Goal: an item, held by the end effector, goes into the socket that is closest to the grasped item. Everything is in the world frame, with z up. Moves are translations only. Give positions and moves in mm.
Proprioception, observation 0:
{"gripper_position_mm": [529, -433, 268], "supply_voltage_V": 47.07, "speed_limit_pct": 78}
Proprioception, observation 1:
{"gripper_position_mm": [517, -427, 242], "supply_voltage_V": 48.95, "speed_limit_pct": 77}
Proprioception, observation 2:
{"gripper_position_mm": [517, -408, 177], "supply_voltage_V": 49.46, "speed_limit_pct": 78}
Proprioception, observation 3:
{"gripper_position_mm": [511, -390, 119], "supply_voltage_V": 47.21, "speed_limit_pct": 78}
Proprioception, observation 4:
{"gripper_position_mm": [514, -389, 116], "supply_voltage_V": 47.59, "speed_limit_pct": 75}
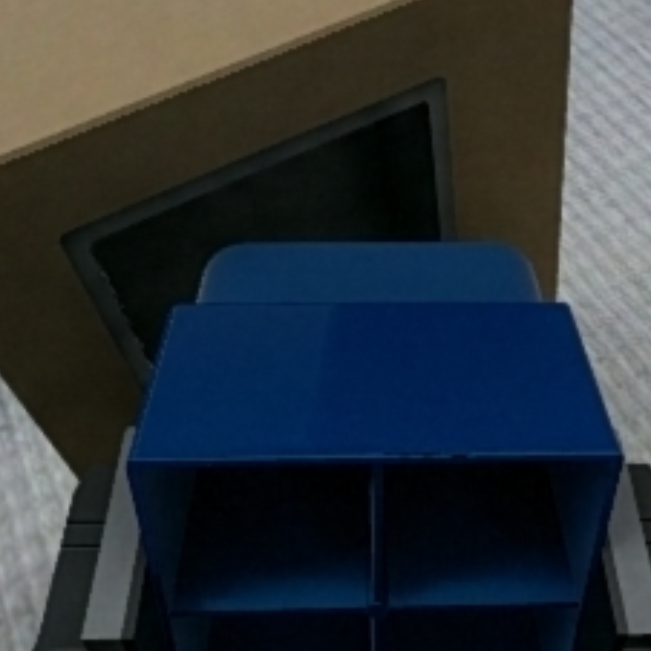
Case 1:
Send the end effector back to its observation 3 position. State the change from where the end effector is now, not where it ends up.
[-3, -1, 3]

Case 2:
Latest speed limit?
75%

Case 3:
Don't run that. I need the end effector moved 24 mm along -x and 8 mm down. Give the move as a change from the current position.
[-24, 0, -8]
